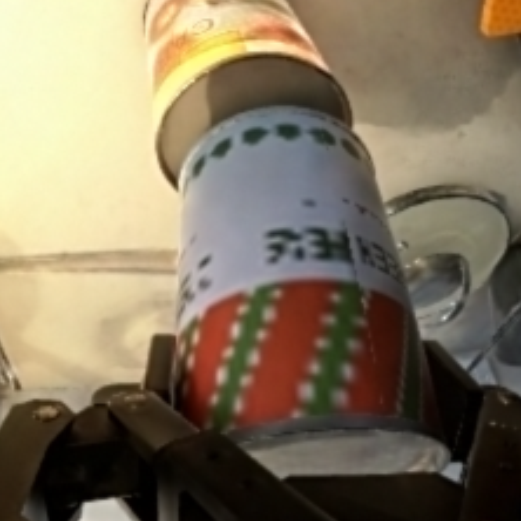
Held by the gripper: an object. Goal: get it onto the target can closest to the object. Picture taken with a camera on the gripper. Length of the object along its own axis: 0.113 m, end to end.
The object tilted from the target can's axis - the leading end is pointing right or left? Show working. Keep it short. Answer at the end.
Leading end at [277, 187]
50 mm back along its center line: [290, 292]
If it were straight, that would be at [310, 292]
The difference has a component of 19.0 px left
At about 3.1 px/mm, that's 19.0 / 3.1 = 6.1 mm
Its tail end leans asin(6.1 / 50) = 7° that way, so its leading end points right
So: Right

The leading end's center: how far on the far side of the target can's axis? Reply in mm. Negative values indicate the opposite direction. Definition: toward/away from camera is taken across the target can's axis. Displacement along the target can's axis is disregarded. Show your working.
Leading end at [277, 187], target can at [257, 142]
Gap along the axis ≈ 9.2 mm
Pushed straight on, it lands at [272, 172]
Its miss has a component of 32.7 px away from the camera
Scale that way ≈ 1.96 px/mm
Offset = 32.7 / 1.96 = 16.7 mm
So: 16.7

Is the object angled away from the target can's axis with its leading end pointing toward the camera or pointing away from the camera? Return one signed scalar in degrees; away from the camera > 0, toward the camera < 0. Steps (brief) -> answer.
If it were straight, the object would be seen about 45° from end-on
It's seen about 42° from end-on
Its tail end leans 45 - 42 = 3° toward the camera, so its leading end points away from the camera
So: 3

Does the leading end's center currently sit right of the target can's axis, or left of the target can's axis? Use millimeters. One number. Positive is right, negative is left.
2.1

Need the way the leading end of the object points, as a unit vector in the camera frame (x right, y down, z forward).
[0.00, -0.80, 0.60]

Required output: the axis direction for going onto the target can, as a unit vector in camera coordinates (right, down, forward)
[-0.14, -0.80, 0.58]

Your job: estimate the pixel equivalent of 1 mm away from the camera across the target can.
2.1

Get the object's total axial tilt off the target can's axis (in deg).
8 deg
